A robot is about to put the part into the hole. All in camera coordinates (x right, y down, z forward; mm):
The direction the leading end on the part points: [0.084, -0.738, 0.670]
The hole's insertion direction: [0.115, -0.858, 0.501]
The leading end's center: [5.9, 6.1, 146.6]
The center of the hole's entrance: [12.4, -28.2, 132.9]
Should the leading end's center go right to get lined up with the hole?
yes
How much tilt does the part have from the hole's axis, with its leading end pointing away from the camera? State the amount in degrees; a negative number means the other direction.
+12
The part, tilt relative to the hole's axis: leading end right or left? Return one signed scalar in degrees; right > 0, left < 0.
-2
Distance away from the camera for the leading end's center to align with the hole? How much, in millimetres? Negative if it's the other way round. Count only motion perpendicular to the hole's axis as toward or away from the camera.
-29.2
